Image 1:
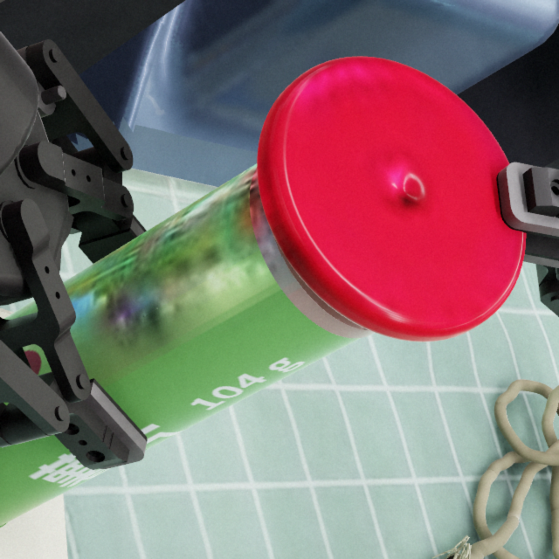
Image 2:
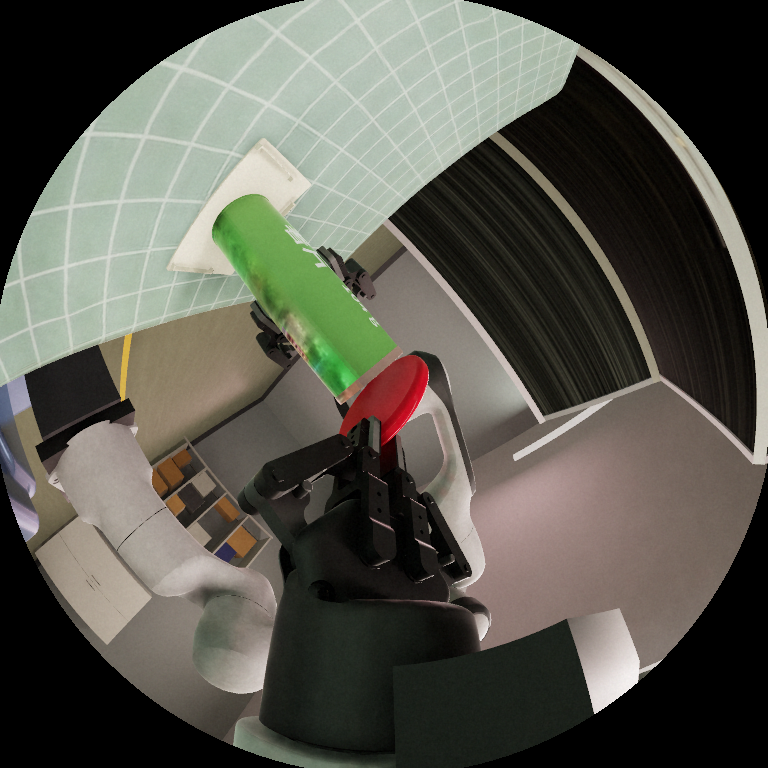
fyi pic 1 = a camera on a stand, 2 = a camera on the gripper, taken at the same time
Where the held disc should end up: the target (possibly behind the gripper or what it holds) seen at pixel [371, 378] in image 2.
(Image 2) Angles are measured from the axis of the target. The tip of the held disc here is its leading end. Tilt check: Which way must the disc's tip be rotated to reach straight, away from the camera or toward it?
The tip must be rotated 14° away from the camera.

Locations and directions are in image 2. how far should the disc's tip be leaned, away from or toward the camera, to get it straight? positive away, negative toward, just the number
+14°

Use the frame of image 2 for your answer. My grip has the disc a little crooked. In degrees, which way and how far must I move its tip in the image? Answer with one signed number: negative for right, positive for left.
-9°

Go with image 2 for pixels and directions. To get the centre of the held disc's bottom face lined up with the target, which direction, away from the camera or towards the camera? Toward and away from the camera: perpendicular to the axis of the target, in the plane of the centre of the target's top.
Away

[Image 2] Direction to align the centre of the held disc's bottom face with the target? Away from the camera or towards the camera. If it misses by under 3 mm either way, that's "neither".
Away

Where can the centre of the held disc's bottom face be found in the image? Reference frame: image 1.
(385, 203)

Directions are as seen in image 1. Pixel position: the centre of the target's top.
(339, 233)

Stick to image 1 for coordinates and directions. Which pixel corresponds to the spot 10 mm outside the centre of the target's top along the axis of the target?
(361, 220)

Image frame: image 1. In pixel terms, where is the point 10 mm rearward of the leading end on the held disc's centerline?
(402, 190)

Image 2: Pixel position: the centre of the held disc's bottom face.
(375, 399)

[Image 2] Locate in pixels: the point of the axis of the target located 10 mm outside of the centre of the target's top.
(379, 387)

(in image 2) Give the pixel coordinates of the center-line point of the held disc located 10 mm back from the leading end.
(383, 406)

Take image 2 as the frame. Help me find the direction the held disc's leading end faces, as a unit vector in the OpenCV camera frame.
[-0.72, -0.62, -0.32]

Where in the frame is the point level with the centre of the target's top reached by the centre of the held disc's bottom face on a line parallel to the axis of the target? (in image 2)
(363, 385)

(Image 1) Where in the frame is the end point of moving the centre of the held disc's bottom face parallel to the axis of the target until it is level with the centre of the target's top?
(352, 222)

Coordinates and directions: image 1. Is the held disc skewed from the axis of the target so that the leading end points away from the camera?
Yes

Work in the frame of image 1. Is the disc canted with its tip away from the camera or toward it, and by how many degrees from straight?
Tip away from the camera, 15°
